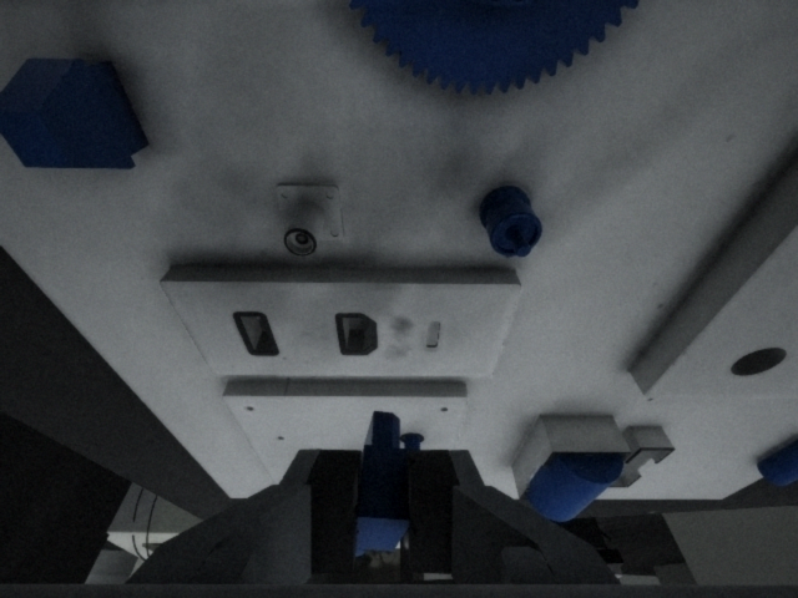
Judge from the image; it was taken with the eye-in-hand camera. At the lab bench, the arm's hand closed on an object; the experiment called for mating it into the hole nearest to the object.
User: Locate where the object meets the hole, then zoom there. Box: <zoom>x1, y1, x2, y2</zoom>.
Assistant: <zoom>200, 240, 550, 590</zoom>
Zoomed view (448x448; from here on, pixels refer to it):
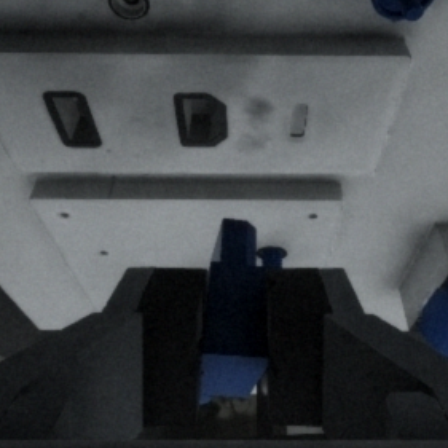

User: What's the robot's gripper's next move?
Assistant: Swing the object's tail end 3° away from the camera, pivoting on its leading end. Shift the object 10.4 mm left and 1.1 mm towards the camera. Then push it straight in.
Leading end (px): (233, 241)
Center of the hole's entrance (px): (201, 121)
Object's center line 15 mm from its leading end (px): (231, 309)
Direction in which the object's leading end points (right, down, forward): [0.00, -0.63, 0.78]
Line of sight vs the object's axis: 60°

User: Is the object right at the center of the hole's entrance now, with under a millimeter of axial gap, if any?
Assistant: No
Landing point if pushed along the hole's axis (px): (237, 126)
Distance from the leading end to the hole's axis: 10.5 mm
